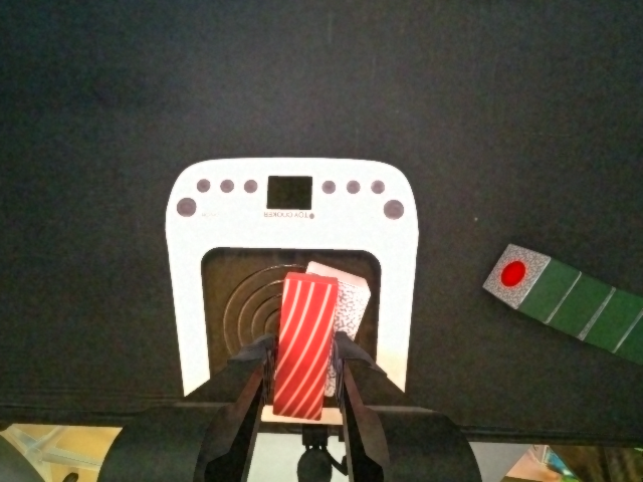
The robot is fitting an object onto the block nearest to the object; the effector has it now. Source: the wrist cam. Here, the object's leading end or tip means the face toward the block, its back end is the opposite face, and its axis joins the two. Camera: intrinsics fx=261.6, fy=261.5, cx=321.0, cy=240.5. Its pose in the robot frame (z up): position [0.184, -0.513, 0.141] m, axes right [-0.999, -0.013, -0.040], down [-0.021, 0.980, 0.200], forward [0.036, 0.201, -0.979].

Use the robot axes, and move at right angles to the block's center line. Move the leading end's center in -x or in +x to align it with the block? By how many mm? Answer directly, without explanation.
7.2 mm -x

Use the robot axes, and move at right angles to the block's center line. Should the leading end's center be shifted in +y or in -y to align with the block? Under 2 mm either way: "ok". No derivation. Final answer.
+y

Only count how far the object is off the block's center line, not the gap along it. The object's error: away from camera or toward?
Toward the camera.

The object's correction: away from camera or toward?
Away from the camera.

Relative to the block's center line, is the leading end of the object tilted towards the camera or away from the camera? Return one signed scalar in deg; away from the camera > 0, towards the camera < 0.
0

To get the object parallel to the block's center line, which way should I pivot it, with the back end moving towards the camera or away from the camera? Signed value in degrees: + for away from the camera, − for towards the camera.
0

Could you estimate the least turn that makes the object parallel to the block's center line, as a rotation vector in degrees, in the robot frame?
[0, 0, 0]

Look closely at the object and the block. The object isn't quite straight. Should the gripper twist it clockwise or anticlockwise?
clockwise

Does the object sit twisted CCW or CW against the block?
It sits twisted 11° CCW.

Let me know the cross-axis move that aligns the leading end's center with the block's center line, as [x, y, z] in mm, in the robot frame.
[-7.2, 4.0, 0.0]

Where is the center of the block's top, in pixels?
(320, 337)

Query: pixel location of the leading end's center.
(305, 341)

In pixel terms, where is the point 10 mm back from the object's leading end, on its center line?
(303, 353)

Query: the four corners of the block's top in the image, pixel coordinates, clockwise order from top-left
(306, 269), (373, 290), (332, 399), (271, 381)

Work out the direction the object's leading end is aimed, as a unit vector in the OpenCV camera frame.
[0.04, -0.20, 0.98]

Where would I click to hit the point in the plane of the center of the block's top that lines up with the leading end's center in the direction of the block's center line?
(307, 330)
